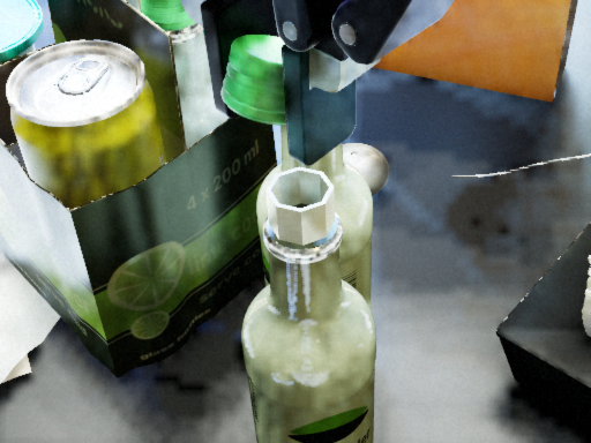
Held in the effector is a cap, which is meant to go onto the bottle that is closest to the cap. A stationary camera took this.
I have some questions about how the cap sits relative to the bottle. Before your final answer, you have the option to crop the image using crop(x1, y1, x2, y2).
crop(130, 20, 380, 270)
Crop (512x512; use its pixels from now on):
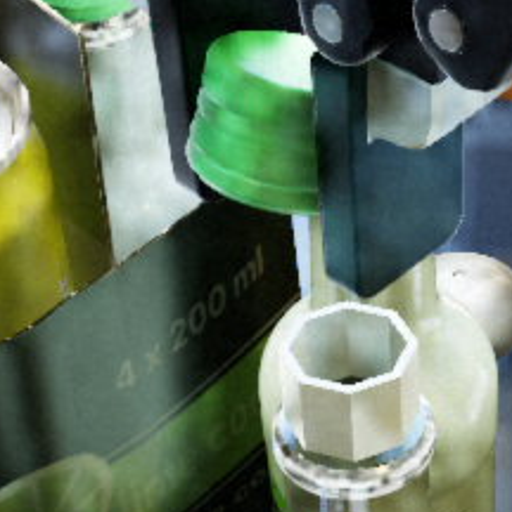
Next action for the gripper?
Tilt the cap's back end 16.0° to the left and 14.2° toward the viewer, pivoting on its leading end. Shift the cap 8.1 mm to the right and 1.3 mm away from the viewer. Then push it straight on.
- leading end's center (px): (277,181)
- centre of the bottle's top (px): (347,345)
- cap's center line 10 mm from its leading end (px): (292,112)
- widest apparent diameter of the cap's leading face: 188 px
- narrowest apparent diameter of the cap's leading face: 67 px
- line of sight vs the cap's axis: 69.1°
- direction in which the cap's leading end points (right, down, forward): [-0.22, 0.86, 0.46]
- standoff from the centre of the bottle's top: 31.7 mm
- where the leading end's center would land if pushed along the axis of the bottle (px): (293,355)
